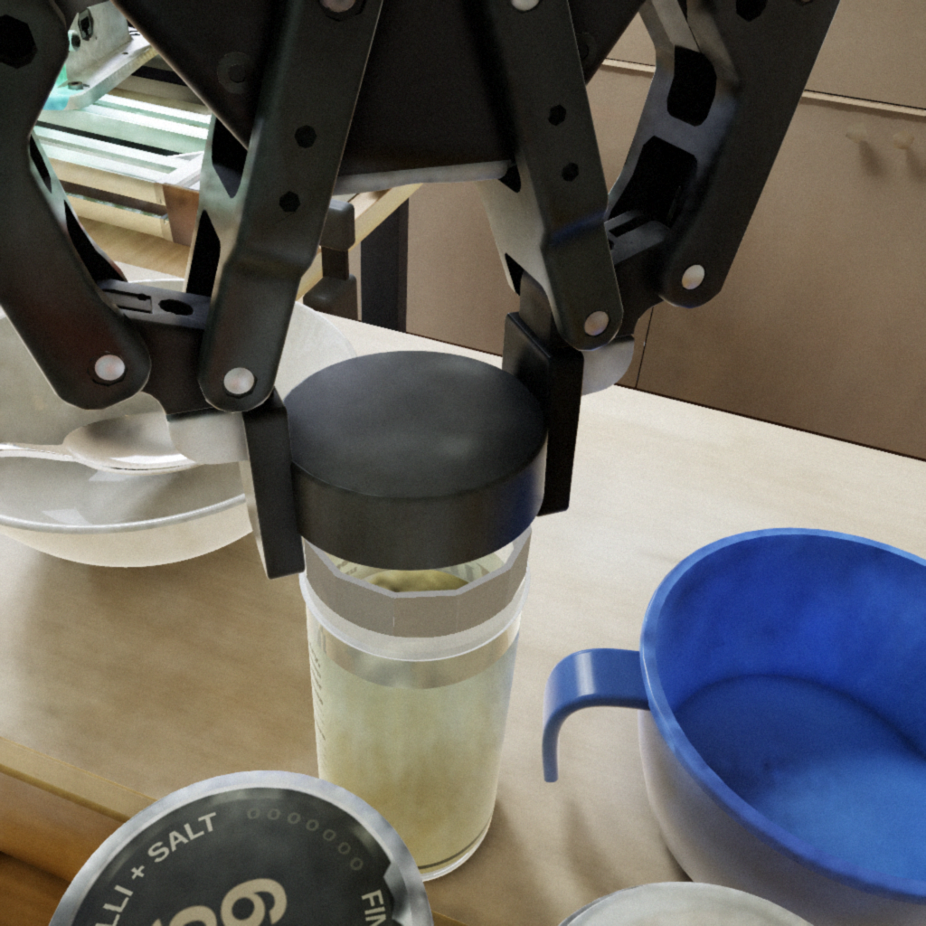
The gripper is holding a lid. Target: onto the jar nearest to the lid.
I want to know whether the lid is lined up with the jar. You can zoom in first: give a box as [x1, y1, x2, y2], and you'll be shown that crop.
[150, 210, 600, 660]
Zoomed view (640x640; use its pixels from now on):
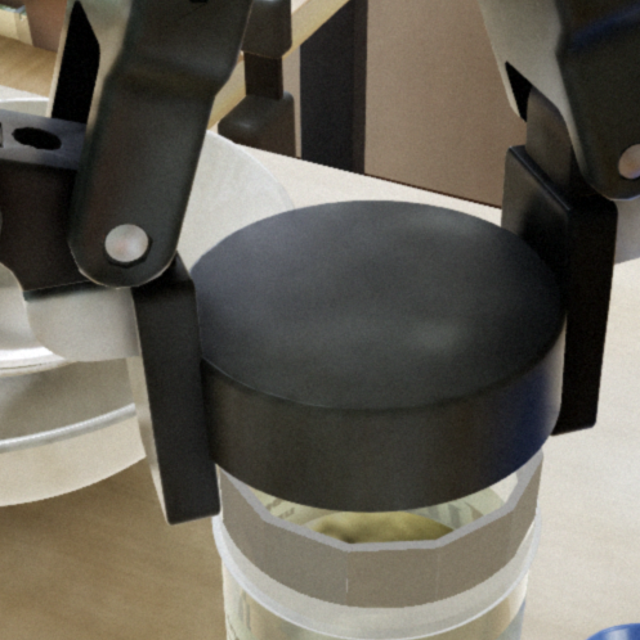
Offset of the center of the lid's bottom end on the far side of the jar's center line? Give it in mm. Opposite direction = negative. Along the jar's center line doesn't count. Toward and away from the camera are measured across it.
2
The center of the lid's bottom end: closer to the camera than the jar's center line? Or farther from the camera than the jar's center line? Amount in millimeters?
2 mm farther
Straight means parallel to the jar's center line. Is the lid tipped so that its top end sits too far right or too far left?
left
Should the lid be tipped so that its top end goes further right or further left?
right
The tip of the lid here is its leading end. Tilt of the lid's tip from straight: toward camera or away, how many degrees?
Toward, 4°
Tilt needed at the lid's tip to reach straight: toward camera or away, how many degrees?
Away, 4°
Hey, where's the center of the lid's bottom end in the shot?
[373, 386]
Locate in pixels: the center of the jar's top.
[380, 432]
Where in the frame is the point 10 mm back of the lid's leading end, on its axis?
[372, 326]
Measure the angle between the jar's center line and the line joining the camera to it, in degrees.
48
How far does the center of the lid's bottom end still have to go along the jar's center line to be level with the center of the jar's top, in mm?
7 mm
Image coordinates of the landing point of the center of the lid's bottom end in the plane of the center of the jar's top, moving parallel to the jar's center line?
[372, 424]
